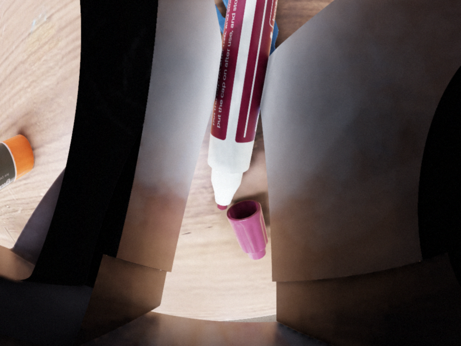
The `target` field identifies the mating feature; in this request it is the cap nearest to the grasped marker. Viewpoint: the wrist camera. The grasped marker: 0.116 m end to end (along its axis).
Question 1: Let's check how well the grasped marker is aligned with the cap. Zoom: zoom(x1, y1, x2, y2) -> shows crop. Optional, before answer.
zoom(180, 120, 310, 250)
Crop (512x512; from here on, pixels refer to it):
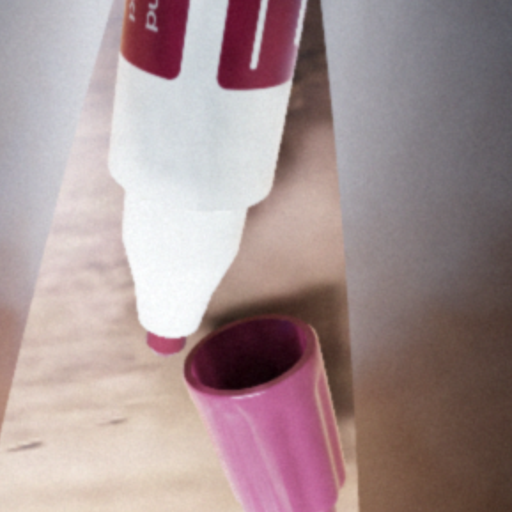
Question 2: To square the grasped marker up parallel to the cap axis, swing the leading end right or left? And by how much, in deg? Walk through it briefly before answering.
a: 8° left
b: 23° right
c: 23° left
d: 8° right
Leading end at (164, 350)
30 mm back along its center line: (197, 121)
If it were straight, that would be at (79, 120)
The difference has a component of 111.4 px right
At about 9.65 px/mm, that's 111.4 / 9.65 = 11.5 mm
Its tail end leans asin(11.5 / 30) = 23° that way, so its leading end points left
Answer: b
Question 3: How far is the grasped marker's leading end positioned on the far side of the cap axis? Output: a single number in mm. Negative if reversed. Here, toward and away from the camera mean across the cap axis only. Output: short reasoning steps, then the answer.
Leading end at (164, 350), cap at (248, 352)
Gap along the axis ≈ 2.7 mm
Pushed straight in, it lands at (171, 368)
Its miss has a component of 10.3 px away from the camera
Scale that way ≈ 4.44 px/mm
Offset = 10.3 / 4.44 = 2.3 mm
Answer: 2.3
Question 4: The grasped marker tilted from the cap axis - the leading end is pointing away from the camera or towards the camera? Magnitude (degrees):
Away, 11°
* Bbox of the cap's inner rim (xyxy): [191, 319, 306, 390]
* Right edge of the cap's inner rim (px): (304, 332)
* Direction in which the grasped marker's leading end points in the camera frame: [-0.13, 0.87, 0.48]
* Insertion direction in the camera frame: [0.28, 0.88, 0.38]
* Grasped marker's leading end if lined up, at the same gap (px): (242, 334)
